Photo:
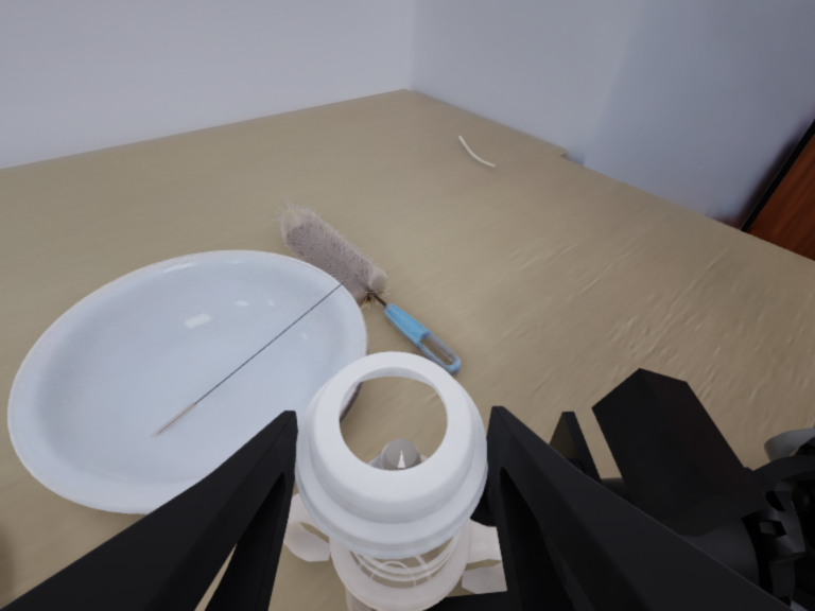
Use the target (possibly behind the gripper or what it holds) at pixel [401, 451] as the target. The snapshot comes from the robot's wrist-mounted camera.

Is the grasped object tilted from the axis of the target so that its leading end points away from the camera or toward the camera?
away

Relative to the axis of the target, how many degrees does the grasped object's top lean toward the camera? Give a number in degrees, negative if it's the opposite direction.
9

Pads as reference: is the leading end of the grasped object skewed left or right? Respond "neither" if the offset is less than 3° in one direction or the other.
neither

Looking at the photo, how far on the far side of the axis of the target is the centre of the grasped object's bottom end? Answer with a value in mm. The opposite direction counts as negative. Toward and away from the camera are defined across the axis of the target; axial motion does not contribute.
-5.9

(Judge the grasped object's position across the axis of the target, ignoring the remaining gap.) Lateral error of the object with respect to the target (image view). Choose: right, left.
Left

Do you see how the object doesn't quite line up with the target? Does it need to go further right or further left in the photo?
It needs to go further right.

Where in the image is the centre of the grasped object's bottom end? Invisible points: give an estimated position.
[391, 451]

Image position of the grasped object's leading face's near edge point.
[381, 559]

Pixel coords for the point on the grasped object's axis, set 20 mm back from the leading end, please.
[393, 421]

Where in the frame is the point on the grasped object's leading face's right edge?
[486, 459]

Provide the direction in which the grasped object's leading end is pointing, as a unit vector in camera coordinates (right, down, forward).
[-0.05, 0.62, 0.78]

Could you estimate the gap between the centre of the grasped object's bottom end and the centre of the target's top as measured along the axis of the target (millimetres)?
10.4 mm

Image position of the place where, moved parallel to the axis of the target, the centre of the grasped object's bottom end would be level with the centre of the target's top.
[390, 469]

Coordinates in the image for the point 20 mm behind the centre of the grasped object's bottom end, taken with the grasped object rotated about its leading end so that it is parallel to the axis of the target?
[395, 409]
